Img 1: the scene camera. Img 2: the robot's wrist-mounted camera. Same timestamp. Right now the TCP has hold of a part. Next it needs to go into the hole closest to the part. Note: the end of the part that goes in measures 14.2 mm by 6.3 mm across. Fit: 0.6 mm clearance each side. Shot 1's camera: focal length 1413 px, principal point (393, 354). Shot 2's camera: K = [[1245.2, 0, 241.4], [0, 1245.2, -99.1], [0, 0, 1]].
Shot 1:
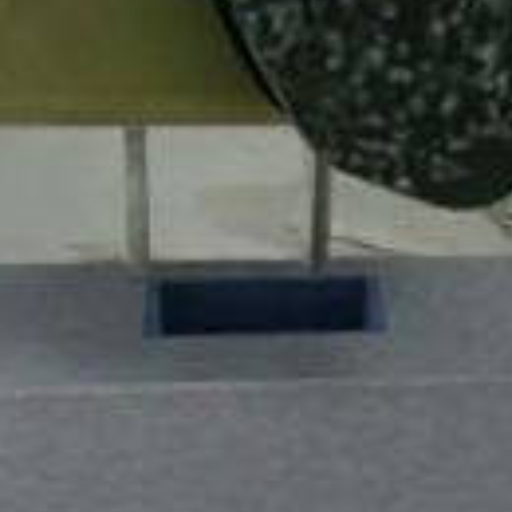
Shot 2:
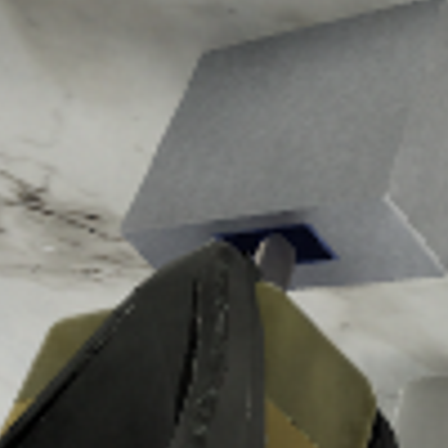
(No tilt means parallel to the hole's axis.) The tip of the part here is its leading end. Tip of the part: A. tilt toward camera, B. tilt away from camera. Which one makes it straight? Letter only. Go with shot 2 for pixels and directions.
A
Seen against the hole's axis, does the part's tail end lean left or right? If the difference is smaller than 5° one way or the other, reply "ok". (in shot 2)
ok
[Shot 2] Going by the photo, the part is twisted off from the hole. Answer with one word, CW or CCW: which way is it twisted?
CCW
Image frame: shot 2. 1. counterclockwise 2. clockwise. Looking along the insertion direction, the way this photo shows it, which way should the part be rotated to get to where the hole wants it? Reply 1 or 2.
2
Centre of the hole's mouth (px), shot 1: (263, 305)
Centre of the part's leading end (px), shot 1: (227, 272)
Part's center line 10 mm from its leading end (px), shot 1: (227, 146)
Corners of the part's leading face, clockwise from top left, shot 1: (128, 257), (318, 252), (327, 287), (129, 292)
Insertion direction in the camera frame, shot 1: [-0.03, 0.84, 0.54]
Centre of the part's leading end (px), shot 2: (247, 248)
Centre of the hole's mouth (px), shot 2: (275, 247)
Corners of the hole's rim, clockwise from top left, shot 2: (217, 236), (305, 224), (334, 259), (247, 268)
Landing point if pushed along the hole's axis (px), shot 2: (251, 238)
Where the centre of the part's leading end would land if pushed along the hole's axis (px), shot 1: (227, 290)
